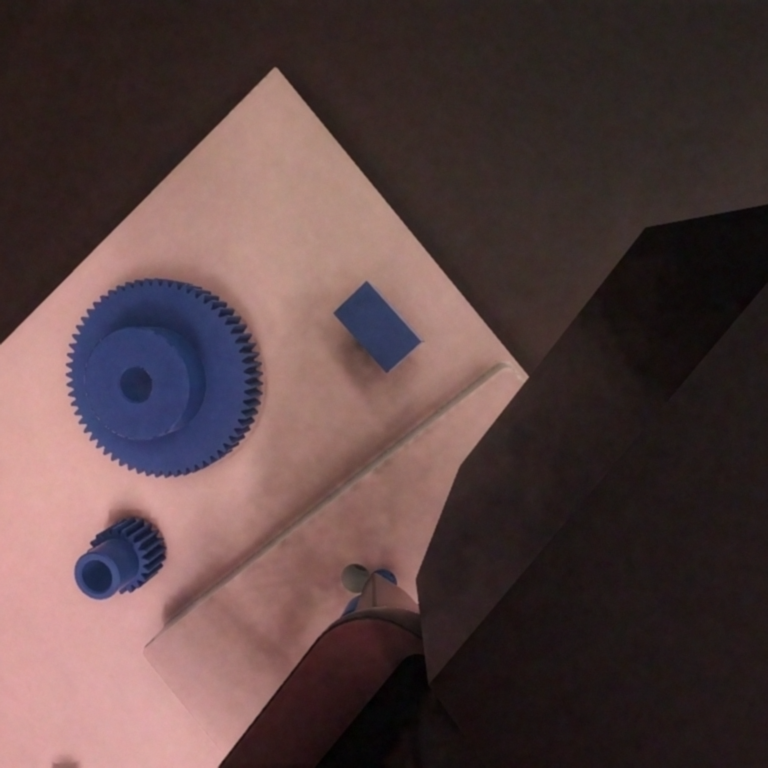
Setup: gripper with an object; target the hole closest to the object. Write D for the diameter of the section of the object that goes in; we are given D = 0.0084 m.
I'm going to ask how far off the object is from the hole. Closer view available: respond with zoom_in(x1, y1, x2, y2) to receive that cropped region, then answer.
zoom_in(290, 510, 420, 640)
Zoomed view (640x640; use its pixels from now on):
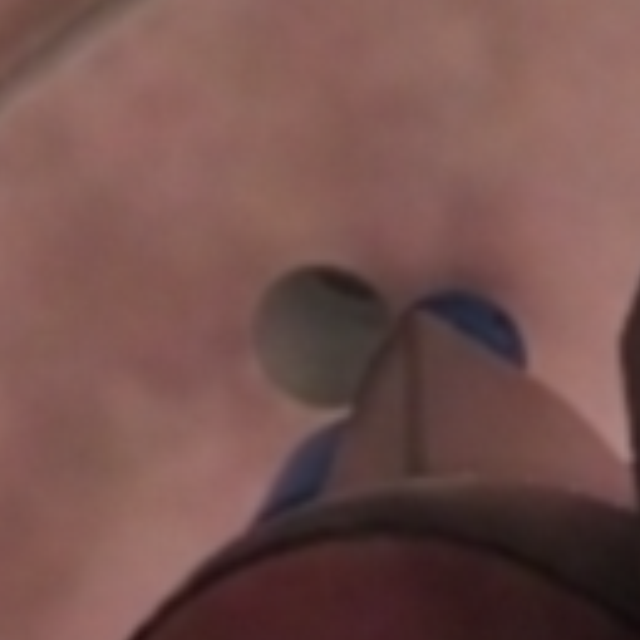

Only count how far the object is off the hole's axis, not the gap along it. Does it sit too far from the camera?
No.

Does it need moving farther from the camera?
Yes.

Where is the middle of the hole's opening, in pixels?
(322,338)

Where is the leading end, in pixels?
(458,355)

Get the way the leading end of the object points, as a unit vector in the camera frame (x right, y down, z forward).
[0.17, -0.06, 0.98]

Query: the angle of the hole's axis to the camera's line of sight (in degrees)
30

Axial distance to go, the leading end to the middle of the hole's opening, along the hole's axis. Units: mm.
1.7 mm

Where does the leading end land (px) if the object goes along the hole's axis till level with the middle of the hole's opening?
(462,342)

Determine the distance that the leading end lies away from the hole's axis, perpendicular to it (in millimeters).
8.6
